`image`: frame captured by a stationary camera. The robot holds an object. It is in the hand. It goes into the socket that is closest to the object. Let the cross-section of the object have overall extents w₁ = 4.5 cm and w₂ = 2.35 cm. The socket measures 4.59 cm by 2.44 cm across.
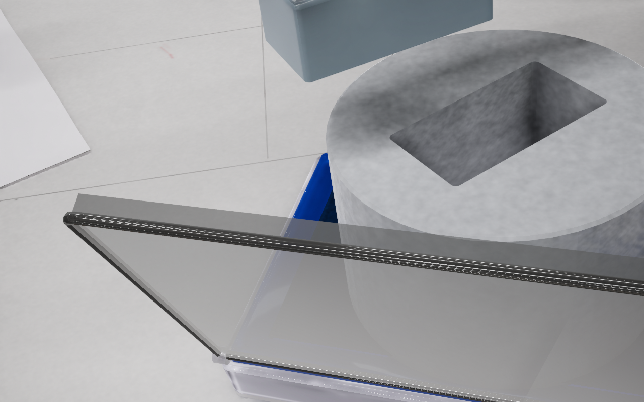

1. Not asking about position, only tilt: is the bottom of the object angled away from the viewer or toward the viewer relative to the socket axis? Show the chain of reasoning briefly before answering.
If it were straight, the object would be seen about 59° from end-on
It's seen about 62° from end-on
Its top leans 62 - 59 = 3° away from the viewer, so its bottom points toward the viewer
=> Toward
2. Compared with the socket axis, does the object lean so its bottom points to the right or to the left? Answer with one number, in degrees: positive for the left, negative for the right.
0
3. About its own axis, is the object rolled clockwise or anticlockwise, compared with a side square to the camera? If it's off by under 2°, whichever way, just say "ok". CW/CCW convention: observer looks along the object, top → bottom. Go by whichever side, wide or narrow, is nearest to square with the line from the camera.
Anticlockwise
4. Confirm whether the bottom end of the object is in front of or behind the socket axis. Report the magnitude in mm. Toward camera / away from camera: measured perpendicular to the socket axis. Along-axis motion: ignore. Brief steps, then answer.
Bottom at (378, 29), socket at (498, 119)
Gap along the axis ≈ 24.8 mm
Pushed straight in, it lands at (387, 120)
Its miss has a component of 5.2 px away from the viewer
Scale that way ≈ 2.55 px/mm
Offset = 5.2 / 2.55 = 2.0 mm
=> 2.0 mm behind
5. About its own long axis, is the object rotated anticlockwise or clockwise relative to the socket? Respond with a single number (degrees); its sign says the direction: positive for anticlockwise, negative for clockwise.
-8
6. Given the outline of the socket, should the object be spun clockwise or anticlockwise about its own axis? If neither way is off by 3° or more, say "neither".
Anticlockwise
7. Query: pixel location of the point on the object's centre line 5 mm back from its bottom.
(376, 8)
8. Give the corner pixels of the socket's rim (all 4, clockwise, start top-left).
(387, 137), (535, 60), (609, 101), (455, 188)
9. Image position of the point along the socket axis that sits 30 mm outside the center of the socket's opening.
(498, 4)
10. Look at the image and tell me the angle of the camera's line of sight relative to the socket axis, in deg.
53
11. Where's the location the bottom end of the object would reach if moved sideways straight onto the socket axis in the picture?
(498, 25)
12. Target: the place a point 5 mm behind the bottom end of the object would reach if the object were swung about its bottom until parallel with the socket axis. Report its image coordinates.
(376, 9)
